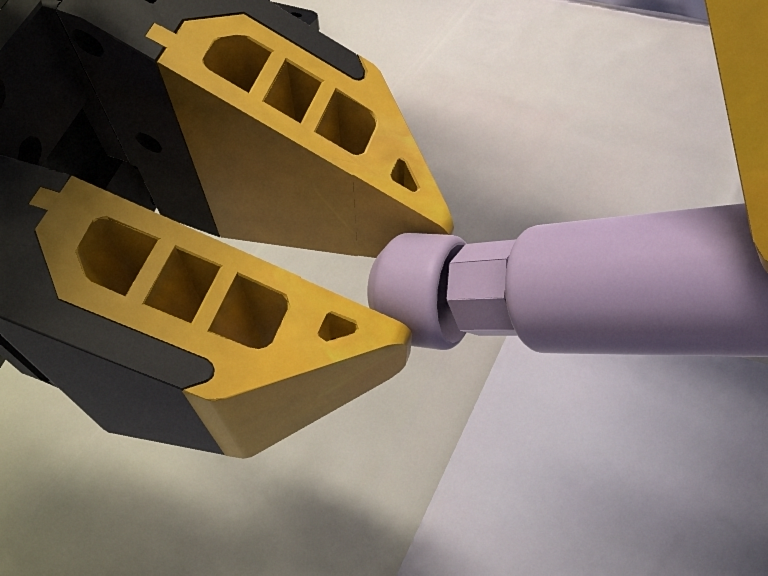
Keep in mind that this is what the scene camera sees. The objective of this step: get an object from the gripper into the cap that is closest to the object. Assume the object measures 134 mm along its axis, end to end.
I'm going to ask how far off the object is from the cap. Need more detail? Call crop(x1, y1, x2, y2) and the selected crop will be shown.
crop(348, 100, 768, 520)
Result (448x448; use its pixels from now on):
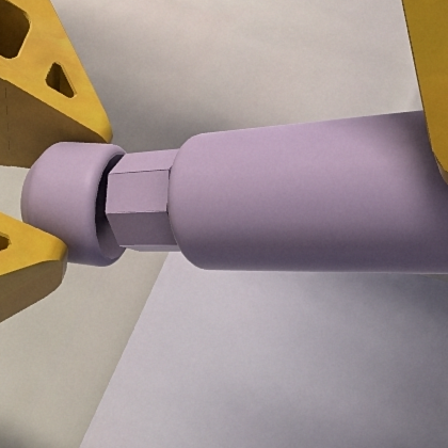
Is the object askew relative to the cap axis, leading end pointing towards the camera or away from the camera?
away
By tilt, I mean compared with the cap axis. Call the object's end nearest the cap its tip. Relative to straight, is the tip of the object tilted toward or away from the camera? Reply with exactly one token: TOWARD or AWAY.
AWAY
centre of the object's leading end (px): [132, 202]
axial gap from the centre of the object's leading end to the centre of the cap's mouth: 3.7 mm
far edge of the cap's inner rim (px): [136, 208]
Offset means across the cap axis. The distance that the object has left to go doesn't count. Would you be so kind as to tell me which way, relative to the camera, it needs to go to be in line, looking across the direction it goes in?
Away from the camera
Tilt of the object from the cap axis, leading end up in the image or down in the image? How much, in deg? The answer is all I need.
down, 7 degrees
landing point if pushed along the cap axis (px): [112, 201]
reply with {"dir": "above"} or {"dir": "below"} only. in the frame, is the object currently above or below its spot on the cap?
{"dir": "above"}
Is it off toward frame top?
Yes
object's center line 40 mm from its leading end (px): [379, 191]
